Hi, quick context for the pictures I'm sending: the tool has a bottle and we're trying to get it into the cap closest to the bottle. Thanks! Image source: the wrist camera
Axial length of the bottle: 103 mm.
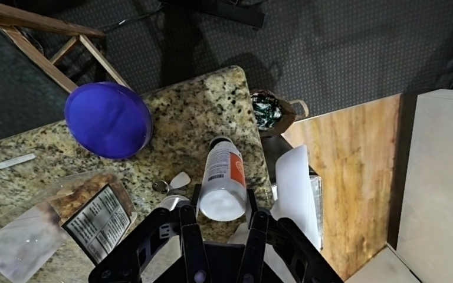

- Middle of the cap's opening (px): (221, 149)
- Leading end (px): (225, 151)
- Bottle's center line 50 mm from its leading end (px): (224, 172)
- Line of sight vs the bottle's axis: 33°
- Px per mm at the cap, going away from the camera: 0.6
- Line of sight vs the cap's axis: 25°
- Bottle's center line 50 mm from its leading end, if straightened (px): (225, 168)

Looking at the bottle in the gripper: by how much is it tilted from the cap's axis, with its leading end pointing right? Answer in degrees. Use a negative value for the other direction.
1

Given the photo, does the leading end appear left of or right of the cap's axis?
Right

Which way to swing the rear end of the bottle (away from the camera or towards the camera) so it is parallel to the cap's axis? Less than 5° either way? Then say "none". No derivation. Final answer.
Towards

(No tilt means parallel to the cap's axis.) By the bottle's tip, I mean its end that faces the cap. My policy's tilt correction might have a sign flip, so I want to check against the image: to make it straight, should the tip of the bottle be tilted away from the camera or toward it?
The tip should be tilted away from the camera.
